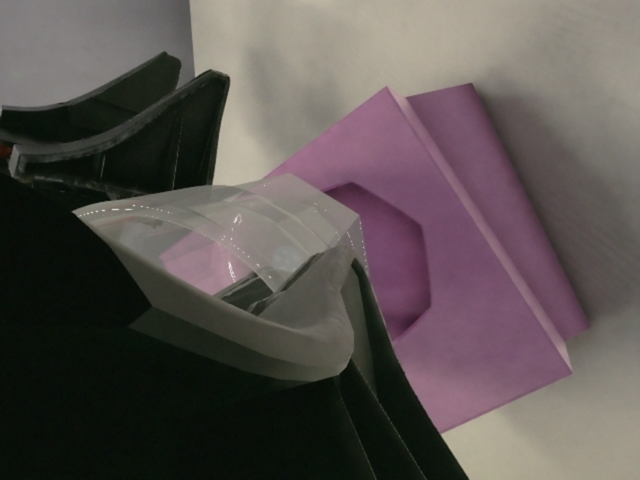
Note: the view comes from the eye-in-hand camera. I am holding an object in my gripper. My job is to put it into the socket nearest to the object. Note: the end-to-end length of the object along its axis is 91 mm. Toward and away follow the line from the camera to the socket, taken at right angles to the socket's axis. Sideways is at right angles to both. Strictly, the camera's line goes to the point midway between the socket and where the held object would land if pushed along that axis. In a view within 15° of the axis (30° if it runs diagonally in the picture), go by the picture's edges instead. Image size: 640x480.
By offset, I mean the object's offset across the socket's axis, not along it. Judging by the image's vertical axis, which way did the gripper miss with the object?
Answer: Up
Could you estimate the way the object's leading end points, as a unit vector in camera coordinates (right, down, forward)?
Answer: [0.28, -0.28, 0.92]
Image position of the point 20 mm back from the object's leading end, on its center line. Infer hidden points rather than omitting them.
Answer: (268, 278)
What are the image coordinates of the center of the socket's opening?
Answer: (341, 274)
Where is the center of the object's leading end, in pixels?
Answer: (288, 260)
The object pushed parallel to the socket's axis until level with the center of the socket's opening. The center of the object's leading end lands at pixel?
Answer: (294, 257)
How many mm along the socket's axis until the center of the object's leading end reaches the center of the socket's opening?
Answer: 6.1 mm
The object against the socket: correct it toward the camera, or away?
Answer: toward the camera
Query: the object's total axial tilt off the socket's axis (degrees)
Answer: 9°
